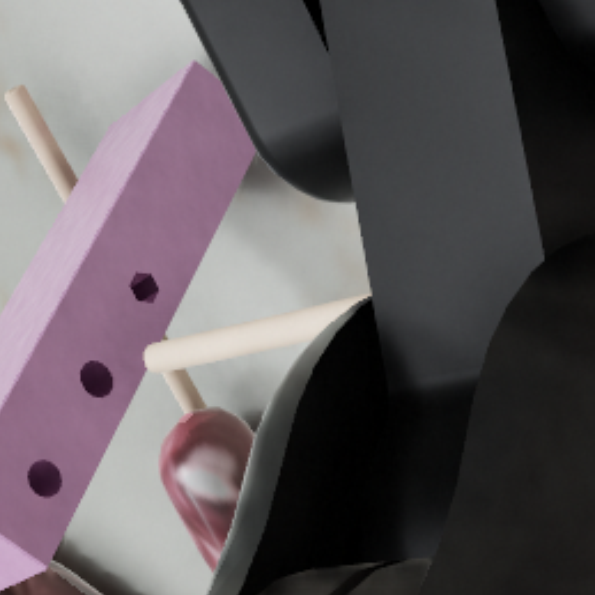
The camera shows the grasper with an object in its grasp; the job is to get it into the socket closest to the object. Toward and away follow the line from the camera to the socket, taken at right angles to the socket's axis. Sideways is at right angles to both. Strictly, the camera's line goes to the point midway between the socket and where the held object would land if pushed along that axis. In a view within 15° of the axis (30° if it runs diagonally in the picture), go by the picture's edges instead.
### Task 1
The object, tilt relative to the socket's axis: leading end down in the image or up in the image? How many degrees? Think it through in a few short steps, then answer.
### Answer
Leading end at (153, 359)
30 mm back along its center line: (298, 322)
If it were straight, that would be at (274, 288)
The difference has a component of 41.8 px down in the image
At about 7.91 px/mm, that's 41.8 / 7.91 = 5.3 mm
Its tail end leans asin(5.3 / 30) = 10° that way, so its leading end points up in the image
Answer: Up, 10°
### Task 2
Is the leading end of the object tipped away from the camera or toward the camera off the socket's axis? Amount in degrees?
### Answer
Toward, 2°
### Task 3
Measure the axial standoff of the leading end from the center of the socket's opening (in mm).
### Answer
15.1 mm
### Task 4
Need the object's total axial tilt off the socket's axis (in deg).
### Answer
10°
